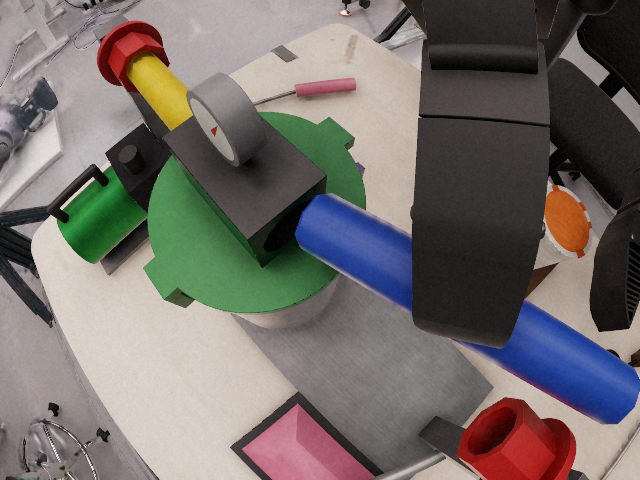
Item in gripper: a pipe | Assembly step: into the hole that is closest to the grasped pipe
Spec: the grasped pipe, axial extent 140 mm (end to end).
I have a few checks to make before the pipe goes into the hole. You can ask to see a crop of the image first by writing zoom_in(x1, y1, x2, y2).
zoom_in(170, 50, 460, 340)
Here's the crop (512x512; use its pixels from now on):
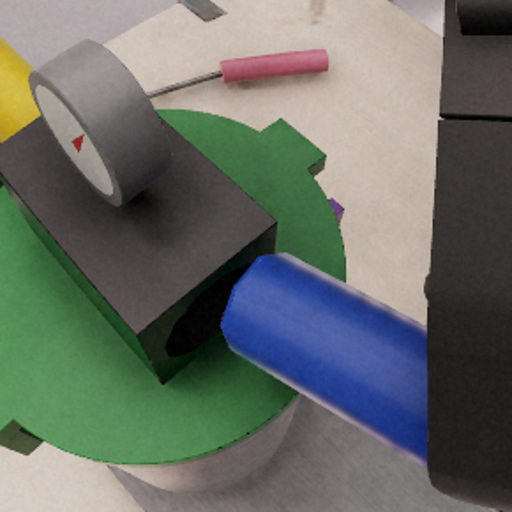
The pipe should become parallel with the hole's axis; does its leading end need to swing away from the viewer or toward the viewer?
toward
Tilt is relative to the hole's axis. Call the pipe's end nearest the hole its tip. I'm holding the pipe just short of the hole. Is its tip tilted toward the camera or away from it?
Away from the camera.
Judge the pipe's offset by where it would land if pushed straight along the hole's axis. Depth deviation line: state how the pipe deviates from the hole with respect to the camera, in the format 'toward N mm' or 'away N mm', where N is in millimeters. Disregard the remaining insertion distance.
toward 8.9 mm
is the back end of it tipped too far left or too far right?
right
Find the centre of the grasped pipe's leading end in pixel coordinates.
(252, 298)
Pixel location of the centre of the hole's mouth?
(214, 311)
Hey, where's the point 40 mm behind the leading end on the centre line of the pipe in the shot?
(418, 392)
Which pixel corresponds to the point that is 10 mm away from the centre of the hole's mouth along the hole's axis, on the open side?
(243, 341)
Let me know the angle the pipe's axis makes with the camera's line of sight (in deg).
66 degrees
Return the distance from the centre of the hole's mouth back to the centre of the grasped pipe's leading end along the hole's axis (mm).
6.9 mm
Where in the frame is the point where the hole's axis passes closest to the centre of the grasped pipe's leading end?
(234, 332)
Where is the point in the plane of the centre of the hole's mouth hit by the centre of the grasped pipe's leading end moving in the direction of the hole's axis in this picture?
(230, 276)
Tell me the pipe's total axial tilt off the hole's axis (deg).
16 degrees
